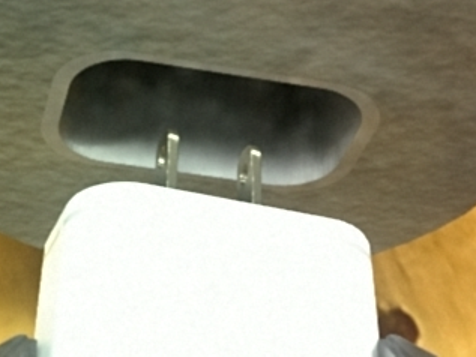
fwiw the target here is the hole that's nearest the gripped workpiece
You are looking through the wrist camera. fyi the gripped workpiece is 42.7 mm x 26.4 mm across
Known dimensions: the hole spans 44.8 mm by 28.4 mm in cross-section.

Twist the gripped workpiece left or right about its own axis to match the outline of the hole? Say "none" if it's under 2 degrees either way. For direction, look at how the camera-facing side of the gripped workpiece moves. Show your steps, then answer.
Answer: Across its leading end, its midline runs from (162, 133) to (253, 151)
Matched to the hole, that would run from (161, 136) to (254, 148)
So it's rolled about 6° right
=> Left
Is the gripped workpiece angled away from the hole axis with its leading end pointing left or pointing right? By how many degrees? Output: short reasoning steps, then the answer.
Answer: Leading end at (208, 142)
20 mm back along its center line: (207, 275)
If it were straight, that would be at (205, 275)
The difference has a component of 1.7 px right
At about 7.41 px/mm, that's 1.7 / 7.41 = 0.2 mm
Its tail end leans asin(0.2 / 20) = 1° that way, so its leading end points left
=> 1 degree left
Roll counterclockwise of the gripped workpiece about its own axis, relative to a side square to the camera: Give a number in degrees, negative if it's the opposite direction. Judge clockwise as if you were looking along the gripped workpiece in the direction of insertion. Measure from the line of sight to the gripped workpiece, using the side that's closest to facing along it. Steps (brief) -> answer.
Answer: Across its leading end, its midline runs from (162, 133) to (253, 151)
Square to the camera, that would run from (160, 142) to (256, 142)
So it's rolled about 19° clockwise
=> -19
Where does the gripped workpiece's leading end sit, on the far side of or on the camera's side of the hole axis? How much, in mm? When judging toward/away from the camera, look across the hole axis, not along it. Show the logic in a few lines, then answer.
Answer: Leading end at (208, 142), hole at (208, 126)
Gap along the axis ≈ 4.5 mm
Pushed straight in, it lands at (208, 115)
Its miss has a component of 10.5 px towards the camera
Scale that way ≈ 3.62 px/mm
Offset = 10.5 / 3.62 = 2.9 mm
=> 2.9 mm to the camera's side
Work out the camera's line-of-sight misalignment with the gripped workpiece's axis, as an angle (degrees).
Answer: 59
